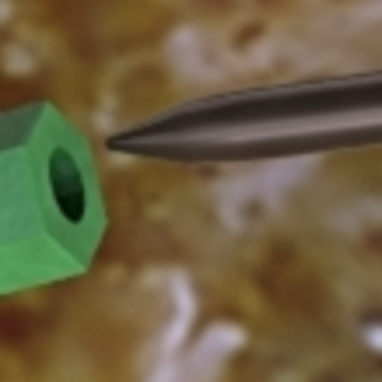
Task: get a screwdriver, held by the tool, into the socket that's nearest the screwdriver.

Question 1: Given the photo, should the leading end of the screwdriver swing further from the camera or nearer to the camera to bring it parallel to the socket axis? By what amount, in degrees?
2 degrees further
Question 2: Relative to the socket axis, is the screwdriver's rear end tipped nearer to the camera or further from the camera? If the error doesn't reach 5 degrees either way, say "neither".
neither
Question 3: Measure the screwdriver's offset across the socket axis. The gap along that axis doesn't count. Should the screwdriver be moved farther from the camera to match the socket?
No
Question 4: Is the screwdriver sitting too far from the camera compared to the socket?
Yes
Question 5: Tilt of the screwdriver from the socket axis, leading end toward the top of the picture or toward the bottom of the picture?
Up
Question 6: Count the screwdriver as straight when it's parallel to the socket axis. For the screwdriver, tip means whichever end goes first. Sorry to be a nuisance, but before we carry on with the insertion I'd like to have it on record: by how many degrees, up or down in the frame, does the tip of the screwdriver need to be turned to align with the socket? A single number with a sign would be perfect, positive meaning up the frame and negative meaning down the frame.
-8°
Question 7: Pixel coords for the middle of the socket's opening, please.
(67, 185)
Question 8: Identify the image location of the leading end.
(108, 144)
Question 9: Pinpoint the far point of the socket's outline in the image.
(82, 180)
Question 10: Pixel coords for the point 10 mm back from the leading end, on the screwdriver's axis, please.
(223, 128)
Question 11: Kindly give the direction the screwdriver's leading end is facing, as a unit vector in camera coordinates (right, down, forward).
[-0.87, 0.03, 0.50]
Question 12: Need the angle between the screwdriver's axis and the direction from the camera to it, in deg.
69
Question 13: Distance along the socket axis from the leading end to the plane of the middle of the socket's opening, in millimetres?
4 mm
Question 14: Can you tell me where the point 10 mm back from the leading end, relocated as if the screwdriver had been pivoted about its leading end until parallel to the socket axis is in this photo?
(219, 111)
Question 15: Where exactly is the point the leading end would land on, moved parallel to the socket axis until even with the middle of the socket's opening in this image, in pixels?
(69, 155)
